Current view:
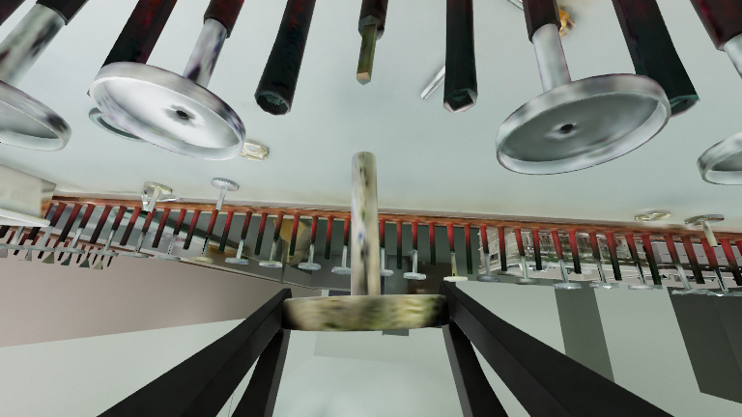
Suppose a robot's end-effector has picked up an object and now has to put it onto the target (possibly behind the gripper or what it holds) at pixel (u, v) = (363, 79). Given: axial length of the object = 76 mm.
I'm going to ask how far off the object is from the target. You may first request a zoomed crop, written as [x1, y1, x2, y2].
[250, 60, 470, 280]
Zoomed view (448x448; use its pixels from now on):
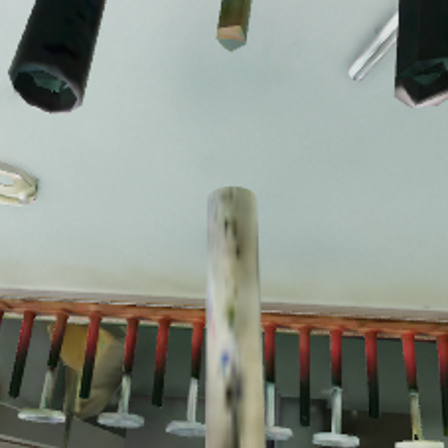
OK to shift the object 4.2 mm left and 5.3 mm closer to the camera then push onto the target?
Not yet. Tilt the object's tail end 5 degrees left, pivoting on its leading end. Then make that move, and guide it straight on.
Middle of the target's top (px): (231, 39)
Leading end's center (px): (232, 200)
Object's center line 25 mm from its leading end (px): (233, 293)
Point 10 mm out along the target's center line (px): (228, 68)
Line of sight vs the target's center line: 43 degrees
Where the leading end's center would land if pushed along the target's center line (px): (245, 57)
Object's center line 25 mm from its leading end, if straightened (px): (223, 293)
